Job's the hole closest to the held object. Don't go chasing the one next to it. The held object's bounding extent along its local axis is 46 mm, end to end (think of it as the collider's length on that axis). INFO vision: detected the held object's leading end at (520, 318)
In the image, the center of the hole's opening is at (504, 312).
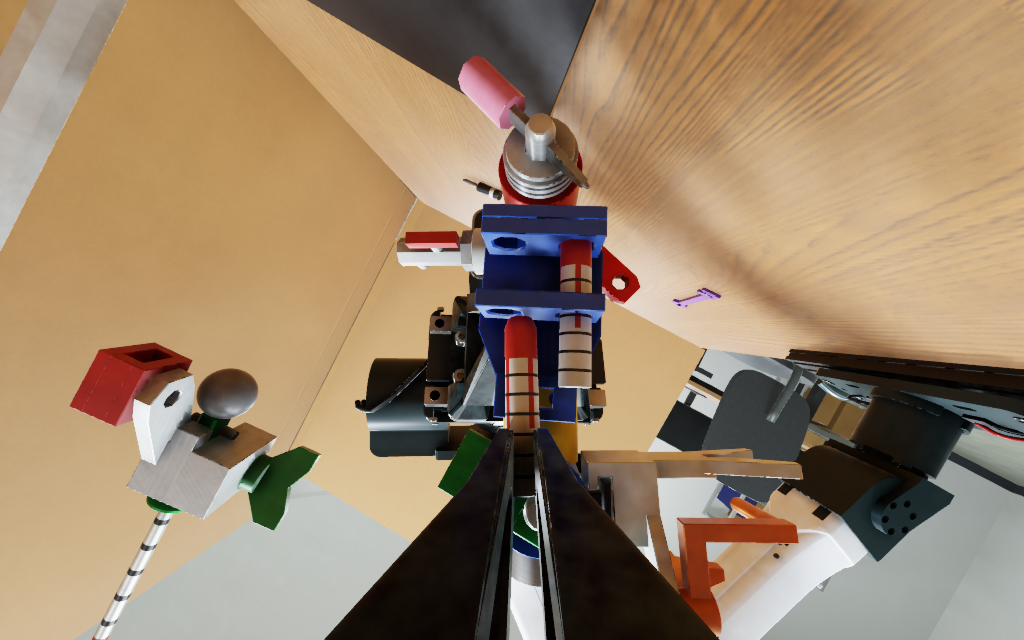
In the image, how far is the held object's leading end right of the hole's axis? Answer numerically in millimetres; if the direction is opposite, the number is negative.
4.6
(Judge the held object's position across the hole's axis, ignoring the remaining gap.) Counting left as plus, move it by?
4.6 mm
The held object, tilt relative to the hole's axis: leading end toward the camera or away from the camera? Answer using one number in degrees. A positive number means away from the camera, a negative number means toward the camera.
5
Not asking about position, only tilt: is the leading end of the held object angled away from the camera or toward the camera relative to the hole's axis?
Away
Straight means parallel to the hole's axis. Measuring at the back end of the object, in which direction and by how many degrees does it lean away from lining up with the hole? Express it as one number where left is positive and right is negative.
-4°
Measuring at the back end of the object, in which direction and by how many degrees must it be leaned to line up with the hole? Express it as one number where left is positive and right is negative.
+4°
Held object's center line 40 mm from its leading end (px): (523, 468)
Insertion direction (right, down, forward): [0.05, -0.98, 0.18]
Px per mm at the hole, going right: 3.4
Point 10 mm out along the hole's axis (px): (502, 346)
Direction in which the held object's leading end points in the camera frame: [-0.01, -0.97, 0.26]
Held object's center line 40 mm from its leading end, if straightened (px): (513, 466)
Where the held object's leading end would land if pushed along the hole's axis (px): (520, 311)
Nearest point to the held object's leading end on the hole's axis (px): (504, 318)
